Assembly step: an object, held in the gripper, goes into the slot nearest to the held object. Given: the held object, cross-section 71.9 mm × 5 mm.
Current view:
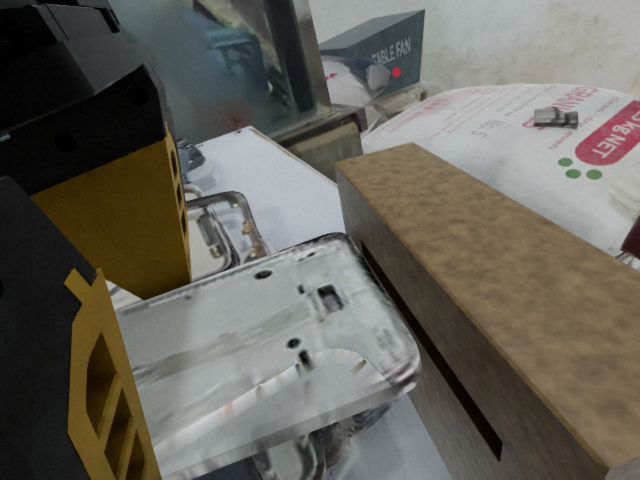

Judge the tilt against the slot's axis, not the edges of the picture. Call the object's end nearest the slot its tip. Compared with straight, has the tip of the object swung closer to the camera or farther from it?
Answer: closer
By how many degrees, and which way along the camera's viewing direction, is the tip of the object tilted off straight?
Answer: 5° toward the camera
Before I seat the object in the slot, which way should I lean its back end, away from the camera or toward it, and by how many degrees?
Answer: Toward the camera, by 5 degrees.
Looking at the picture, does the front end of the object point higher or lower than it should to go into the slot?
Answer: higher
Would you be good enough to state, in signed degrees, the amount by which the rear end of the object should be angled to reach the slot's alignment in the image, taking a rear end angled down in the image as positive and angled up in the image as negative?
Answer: -3°
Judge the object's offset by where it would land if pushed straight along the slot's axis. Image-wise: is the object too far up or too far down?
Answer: Too far up
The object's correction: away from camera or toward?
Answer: Toward the camera.
